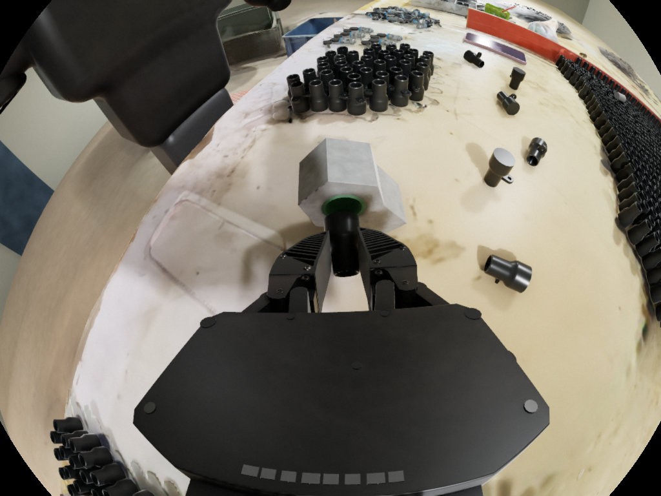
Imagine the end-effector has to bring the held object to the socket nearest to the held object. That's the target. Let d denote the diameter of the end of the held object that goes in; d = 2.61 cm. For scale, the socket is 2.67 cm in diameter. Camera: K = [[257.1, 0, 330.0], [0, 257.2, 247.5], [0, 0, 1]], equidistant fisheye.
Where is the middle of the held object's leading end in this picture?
(341, 219)
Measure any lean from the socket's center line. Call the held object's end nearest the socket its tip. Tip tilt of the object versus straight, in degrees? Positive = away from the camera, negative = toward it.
-5°
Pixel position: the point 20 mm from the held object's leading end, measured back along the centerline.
(343, 245)
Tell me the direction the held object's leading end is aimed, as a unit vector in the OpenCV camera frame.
[-0.07, -0.94, 0.34]
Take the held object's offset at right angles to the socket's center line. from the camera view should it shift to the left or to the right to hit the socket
to the right
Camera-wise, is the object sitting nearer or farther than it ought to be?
farther
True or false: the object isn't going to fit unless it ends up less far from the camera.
True
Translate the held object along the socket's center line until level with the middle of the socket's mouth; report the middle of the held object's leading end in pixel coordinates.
(340, 212)
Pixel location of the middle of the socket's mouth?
(343, 208)
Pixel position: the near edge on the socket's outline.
(342, 197)
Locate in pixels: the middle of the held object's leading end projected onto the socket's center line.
(344, 215)
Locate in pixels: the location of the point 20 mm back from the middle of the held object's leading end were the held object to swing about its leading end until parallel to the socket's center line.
(343, 244)
